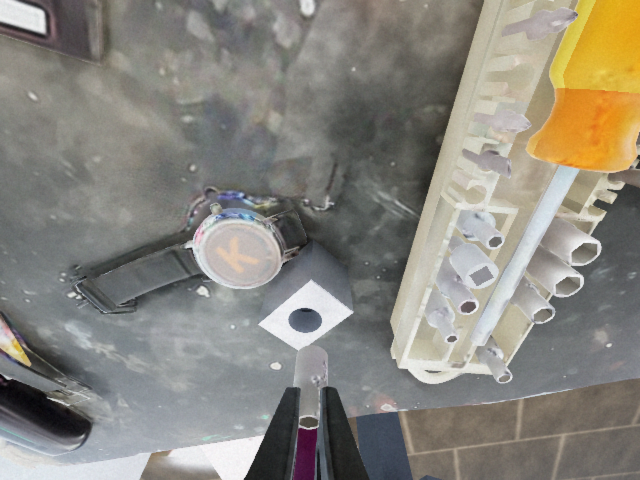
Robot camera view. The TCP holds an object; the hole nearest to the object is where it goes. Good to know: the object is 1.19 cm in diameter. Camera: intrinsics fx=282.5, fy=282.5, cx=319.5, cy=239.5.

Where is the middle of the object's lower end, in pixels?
(312, 355)
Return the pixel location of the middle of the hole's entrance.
(305, 320)
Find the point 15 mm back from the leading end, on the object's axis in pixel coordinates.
(310, 391)
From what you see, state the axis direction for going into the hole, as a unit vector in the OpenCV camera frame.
[0.01, -0.48, 0.87]
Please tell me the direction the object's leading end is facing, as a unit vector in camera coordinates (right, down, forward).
[0.02, -0.48, 0.88]
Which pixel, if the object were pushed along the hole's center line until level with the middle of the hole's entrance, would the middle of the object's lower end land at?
(313, 324)
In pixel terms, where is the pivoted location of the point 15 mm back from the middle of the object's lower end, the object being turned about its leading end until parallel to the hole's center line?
(310, 392)
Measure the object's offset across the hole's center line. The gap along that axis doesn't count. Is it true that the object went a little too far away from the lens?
Yes
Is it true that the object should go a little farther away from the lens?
No
